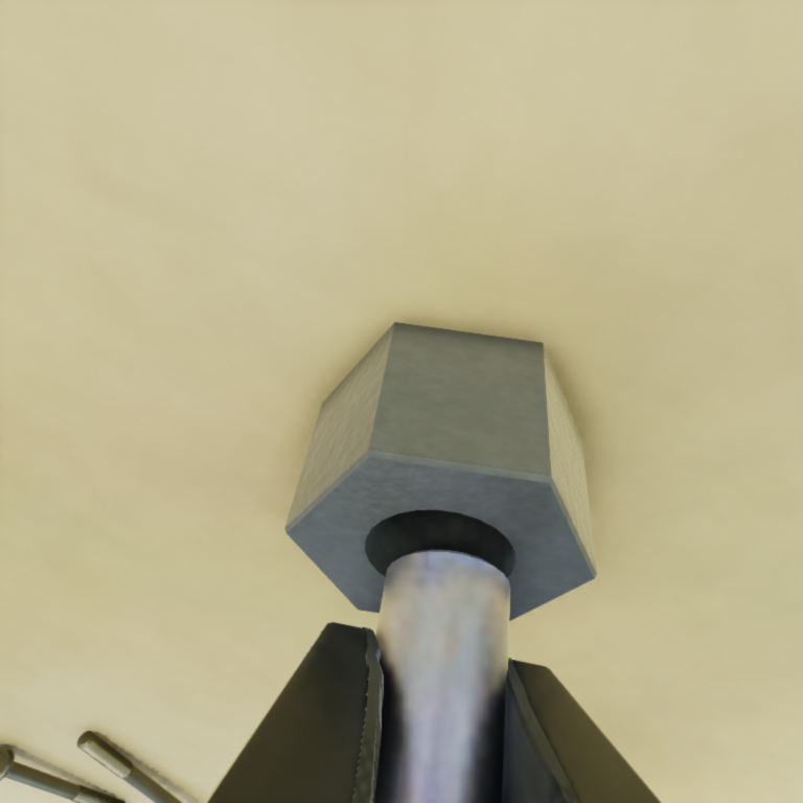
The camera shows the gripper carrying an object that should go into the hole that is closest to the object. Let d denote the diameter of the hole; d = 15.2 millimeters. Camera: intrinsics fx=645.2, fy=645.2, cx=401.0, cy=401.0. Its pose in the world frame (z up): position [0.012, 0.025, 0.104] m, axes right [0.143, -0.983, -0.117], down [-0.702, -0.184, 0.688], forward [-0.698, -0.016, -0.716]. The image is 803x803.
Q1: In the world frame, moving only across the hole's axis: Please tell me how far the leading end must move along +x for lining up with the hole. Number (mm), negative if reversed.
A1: -0.1

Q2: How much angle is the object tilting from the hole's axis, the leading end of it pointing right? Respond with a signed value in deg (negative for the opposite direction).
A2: 1

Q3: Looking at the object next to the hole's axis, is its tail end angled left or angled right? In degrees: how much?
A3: 1 deg left

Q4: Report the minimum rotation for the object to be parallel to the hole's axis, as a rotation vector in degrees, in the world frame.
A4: [1, 5, 0]

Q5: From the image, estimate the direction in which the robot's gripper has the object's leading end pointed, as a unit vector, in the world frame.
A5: [0.08, -0.01, -1.00]

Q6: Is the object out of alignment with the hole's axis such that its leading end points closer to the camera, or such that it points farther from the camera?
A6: Closer

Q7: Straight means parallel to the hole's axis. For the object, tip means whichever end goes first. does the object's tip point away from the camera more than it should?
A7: no
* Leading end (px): (448, 577)
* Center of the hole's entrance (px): (439, 556)
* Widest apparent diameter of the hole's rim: 152 px
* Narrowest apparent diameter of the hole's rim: 84 px
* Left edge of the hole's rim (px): (364, 548)
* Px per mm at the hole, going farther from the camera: 5.5
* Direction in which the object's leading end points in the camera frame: [0.14, -0.74, 0.66]
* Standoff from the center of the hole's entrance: 2.3 mm
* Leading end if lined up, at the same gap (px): (437, 575)
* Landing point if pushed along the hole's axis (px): (449, 557)
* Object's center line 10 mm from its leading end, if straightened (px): (440, 678)
